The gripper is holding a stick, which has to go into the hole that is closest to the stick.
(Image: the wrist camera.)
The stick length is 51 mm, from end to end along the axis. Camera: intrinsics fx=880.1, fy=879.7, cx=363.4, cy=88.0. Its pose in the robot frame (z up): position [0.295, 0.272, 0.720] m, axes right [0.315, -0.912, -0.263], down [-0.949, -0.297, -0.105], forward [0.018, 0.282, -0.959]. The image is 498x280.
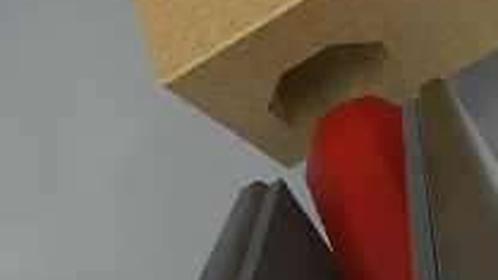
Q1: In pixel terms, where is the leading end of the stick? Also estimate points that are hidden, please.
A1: (350, 117)

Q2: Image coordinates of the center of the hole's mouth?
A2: (335, 86)

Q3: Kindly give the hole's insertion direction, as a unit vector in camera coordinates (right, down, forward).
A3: [-0.36, -0.78, 0.52]

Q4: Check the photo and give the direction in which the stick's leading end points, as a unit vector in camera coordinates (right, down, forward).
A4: [-0.37, -0.80, 0.46]

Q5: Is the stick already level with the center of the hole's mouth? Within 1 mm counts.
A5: no

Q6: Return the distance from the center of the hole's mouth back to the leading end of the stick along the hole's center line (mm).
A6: 3.3

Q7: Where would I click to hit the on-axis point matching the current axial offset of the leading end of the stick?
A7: (343, 105)

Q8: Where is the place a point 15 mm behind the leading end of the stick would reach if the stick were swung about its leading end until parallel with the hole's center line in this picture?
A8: (390, 208)

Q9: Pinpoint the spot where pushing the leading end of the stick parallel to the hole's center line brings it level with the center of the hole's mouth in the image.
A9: (342, 99)

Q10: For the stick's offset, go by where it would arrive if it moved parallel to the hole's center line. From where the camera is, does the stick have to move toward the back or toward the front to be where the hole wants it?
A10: front

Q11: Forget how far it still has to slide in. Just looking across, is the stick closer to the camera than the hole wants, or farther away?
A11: farther away

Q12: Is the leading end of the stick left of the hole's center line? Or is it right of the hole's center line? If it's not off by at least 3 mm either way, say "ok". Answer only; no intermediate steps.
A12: ok

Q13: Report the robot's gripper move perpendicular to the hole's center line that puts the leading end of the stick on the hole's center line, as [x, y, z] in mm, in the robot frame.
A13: [1.4, 0.4, 3.6]

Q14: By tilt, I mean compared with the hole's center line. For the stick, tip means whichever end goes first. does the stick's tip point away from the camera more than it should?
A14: no

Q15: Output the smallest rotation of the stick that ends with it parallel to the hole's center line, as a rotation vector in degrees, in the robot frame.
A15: [-3, 2, 0]
